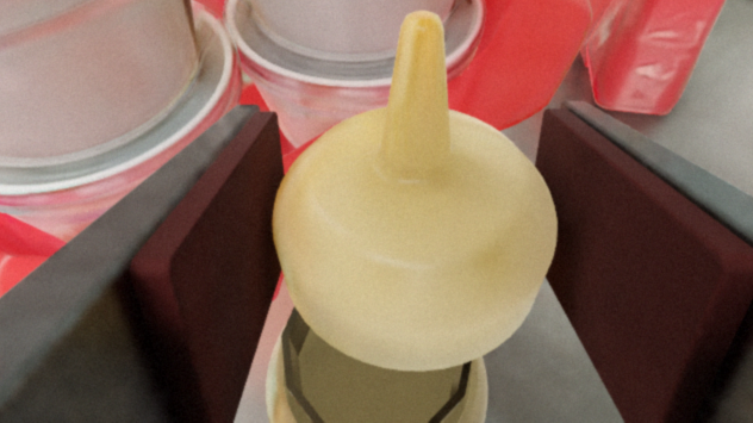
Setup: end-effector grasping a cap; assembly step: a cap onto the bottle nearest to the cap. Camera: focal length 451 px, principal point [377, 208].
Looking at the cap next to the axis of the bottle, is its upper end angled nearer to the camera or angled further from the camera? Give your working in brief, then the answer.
If it were straight, the cap would be seen about 29° from end-on
It's seen about 37° from end-on
Its upper end leans 37 - 29 = 8° further from the camera, so its lower end points nearer to the camera
So: Further

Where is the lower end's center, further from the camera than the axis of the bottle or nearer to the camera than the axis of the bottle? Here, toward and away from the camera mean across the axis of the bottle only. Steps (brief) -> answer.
Lower end at [409, 252], bottle at [377, 339]
Gap along the axis ≈ 16.8 mm
Pushed straight on, it lands at [404, 293]
Its miss has a component of 48.3 px further from the camera
Scale that way ≈ 4.89 px/mm
Offset = 48.3 / 4.89 = 9.9 mm
So: Further

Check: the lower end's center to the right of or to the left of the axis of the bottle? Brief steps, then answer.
Lower end at [409, 252], bottle at [377, 339]
Gap along the axis ≈ 16.8 mm
Pushed straight on, it lands at [404, 293]
Its miss has a component of 24.0 px to the right
Scale that way ≈ 5.11 px/mm
Offset = 24.0 / 5.11 = 4.7 mm
So: Right

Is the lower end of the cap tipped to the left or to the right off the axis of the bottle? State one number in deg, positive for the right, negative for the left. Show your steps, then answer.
Lower end at [409, 252]
30 mm back along its center line: [417, 105]
If it were straight, that would be at [425, 127]
The difference has a component of 8.5 px to the left
At about 8.42 px/mm, that's 8.5 / 8.42 = 1.0 mm
Its upper end leans asin(1.0 / 30) = 2° that way, so its lower end points to the right
So: 2
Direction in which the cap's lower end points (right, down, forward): [0.02, 0.67, 0.74]
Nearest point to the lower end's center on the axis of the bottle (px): [377, 304]
